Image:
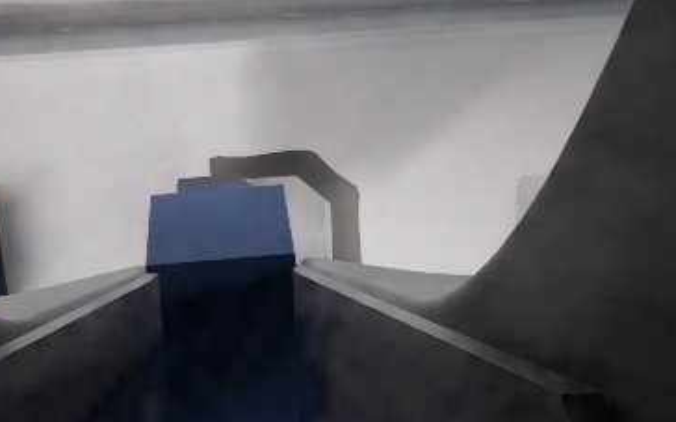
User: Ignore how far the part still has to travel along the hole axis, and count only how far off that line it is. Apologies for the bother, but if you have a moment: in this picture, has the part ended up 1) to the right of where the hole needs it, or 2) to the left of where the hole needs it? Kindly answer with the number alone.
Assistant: 2
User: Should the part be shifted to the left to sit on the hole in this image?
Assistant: No
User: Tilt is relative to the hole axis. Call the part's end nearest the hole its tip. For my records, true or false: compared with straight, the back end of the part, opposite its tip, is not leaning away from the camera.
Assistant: True
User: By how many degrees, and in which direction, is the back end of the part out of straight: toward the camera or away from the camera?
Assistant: 2°, toward the camera
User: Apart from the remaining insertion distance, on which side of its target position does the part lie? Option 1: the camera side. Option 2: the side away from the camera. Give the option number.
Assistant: 1
